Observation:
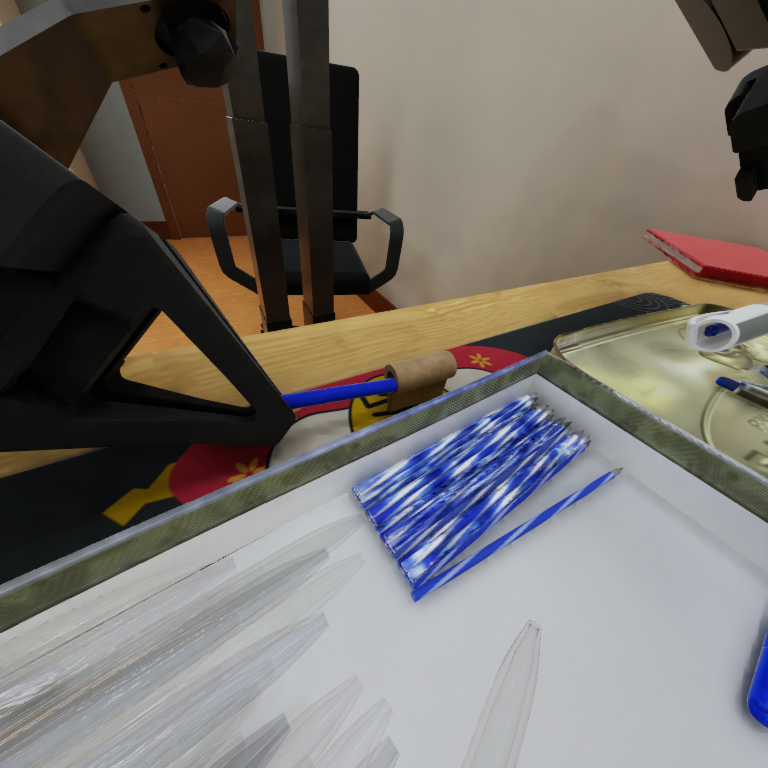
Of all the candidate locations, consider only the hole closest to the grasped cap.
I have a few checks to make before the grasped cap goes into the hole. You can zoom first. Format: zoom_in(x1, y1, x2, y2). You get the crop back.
zoom_in(330, 340, 430, 440)
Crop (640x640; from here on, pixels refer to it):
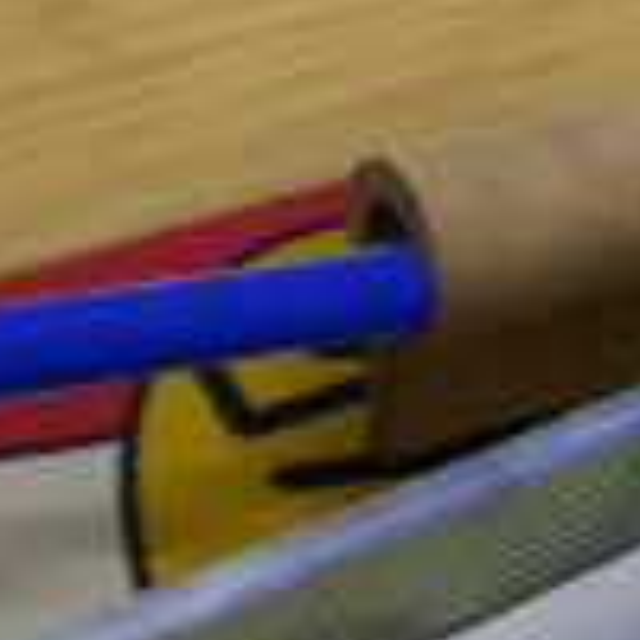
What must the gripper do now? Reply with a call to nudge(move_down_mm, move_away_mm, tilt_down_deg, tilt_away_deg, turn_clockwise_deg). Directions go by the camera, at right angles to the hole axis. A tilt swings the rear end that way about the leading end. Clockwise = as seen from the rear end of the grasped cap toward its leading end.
nudge(-3.0, 2.5, 5, 1, 0)
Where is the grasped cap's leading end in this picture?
(409, 287)
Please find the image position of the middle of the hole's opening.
(390, 250)
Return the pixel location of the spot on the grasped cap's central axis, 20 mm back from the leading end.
(161, 327)
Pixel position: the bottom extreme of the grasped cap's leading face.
(417, 330)
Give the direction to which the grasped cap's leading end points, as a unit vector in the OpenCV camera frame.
[0.90, -0.14, 0.42]
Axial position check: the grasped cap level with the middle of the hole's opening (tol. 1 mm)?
yes
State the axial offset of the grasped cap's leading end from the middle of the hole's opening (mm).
0.5 mm
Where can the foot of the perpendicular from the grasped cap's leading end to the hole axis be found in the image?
(385, 252)
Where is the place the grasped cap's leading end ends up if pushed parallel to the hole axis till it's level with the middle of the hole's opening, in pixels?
(415, 285)
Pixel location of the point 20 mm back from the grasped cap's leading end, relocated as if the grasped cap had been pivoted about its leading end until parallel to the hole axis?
(165, 353)
